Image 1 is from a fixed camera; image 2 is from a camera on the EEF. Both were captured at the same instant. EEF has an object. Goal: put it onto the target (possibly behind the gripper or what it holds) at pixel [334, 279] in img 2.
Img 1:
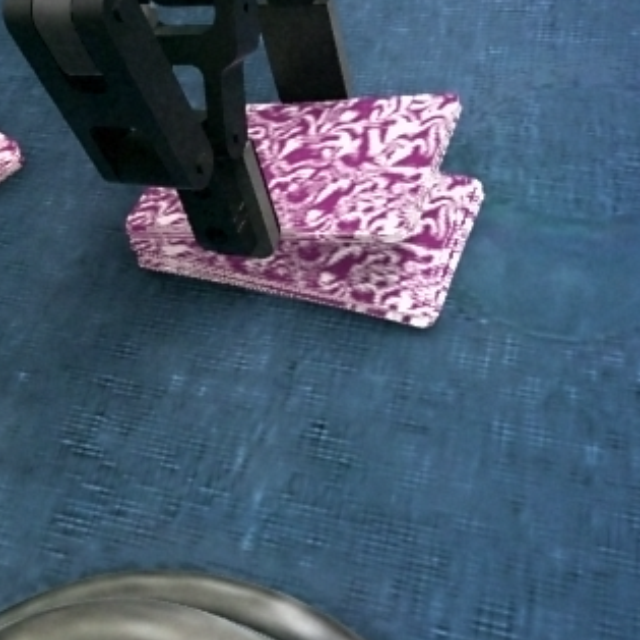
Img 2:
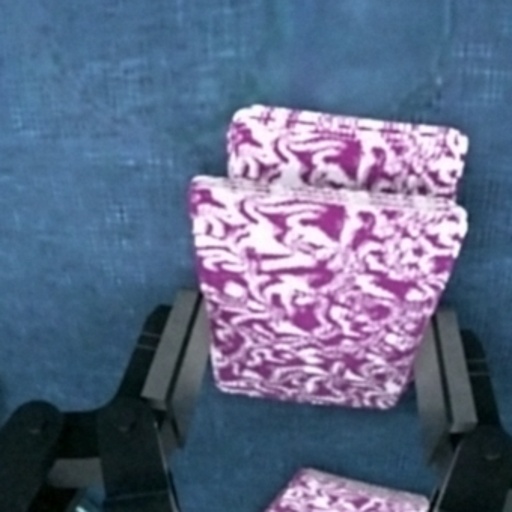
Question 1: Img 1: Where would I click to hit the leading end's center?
(292, 174)
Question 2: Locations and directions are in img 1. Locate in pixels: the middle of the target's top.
(303, 213)
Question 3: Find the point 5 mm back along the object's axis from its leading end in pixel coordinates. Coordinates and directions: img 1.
(287, 160)
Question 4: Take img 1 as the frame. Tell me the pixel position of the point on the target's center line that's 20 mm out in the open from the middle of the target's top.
(299, 162)
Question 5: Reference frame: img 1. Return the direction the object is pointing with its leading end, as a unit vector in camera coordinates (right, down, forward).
[0.38, 0.73, 0.56]
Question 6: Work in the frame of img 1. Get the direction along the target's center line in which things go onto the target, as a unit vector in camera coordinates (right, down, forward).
[0.16, 0.71, 0.68]
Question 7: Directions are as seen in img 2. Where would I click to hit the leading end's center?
(315, 313)
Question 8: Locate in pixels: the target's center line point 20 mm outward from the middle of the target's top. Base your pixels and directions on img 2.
(330, 324)
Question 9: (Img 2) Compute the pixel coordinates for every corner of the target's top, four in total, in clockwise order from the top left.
(235, 114), (464, 136), (409, 394), (235, 377)
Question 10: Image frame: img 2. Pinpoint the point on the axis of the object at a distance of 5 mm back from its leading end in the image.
(313, 328)
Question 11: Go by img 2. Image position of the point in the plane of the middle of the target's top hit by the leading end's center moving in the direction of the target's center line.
(317, 289)
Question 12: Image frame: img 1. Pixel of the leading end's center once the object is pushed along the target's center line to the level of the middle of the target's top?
(295, 202)
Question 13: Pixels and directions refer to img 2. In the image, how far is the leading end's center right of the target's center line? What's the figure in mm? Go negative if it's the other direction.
-4
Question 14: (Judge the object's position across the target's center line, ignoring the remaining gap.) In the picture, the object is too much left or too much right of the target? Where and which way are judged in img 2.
Too much left
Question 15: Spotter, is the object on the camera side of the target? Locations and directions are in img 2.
No
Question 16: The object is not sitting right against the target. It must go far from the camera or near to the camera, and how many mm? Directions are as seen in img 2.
Near to the camera, by 4 mm.
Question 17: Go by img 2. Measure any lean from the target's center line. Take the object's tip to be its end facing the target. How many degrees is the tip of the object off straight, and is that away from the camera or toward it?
14.7°, toward the camera
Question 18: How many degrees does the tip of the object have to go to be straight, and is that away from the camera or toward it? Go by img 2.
14.7°, away from the camera
